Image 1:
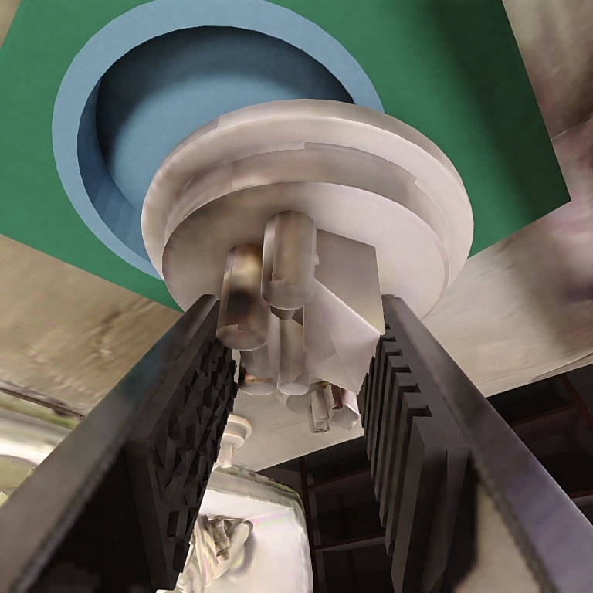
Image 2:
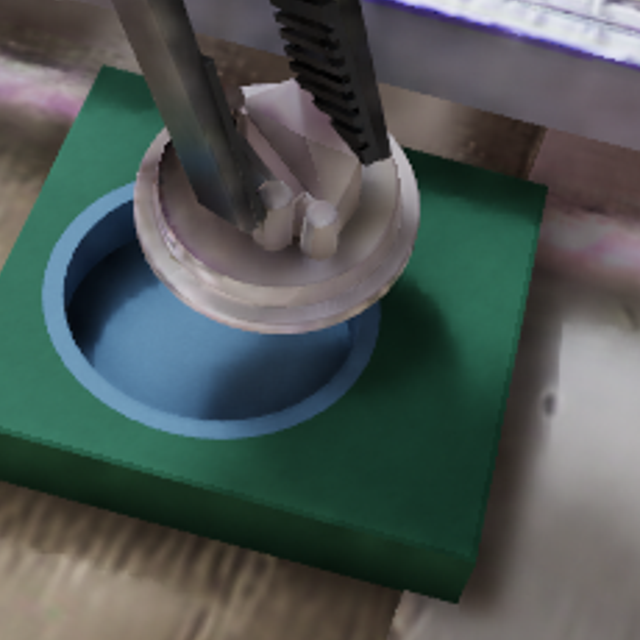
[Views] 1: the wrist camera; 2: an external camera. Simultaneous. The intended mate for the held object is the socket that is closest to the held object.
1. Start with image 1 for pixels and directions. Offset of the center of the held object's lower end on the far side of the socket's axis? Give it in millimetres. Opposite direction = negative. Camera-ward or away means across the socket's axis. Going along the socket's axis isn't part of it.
-0.4
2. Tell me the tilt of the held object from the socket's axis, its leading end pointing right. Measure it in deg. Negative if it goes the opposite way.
+8
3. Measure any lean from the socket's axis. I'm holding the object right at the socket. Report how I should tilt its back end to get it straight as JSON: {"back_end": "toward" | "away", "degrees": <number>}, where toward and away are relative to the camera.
{"back_end": "toward", "degrees": 5}
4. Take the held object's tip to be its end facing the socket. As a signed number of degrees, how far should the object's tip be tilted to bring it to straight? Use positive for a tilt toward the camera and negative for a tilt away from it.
-5°
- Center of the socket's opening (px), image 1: (235, 194)
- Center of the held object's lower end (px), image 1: (305, 250)
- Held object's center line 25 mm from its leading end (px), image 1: (301, 352)
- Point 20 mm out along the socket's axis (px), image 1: (235, 246)
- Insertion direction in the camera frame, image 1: [-0.11, -0.77, 0.63]
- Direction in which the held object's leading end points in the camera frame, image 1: [0.04, -0.83, 0.56]
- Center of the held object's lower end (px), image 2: (277, 209)
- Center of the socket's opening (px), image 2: (214, 295)
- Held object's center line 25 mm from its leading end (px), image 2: (281, 150)
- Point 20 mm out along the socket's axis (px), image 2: (221, 244)
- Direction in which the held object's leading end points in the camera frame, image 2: [-0.09, 0.48, 0.87]
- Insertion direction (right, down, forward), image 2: [-0.16, 0.60, 0.78]
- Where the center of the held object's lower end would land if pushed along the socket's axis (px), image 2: (266, 271)
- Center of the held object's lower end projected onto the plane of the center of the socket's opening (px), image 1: (294, 188)
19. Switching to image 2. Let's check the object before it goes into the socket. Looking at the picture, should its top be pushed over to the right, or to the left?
Right
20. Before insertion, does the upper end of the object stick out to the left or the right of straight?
left
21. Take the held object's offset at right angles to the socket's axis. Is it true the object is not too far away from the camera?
No
